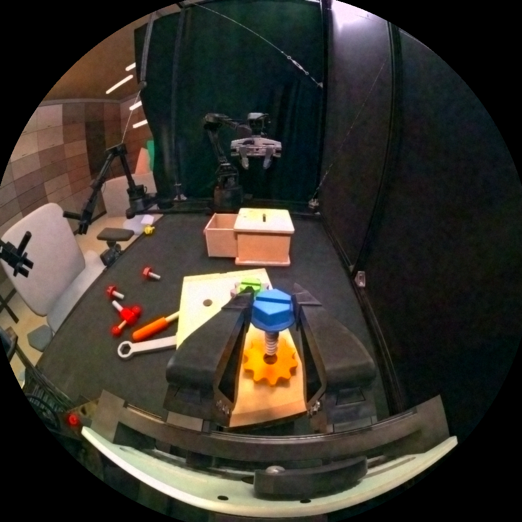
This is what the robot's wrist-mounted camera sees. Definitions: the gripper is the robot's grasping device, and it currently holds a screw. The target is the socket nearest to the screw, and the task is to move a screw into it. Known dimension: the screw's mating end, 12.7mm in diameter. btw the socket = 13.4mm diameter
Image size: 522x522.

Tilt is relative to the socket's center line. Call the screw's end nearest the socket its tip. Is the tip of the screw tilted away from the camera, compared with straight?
No
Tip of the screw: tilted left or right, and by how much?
Right by 5°
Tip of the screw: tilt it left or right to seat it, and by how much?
Left by 5°
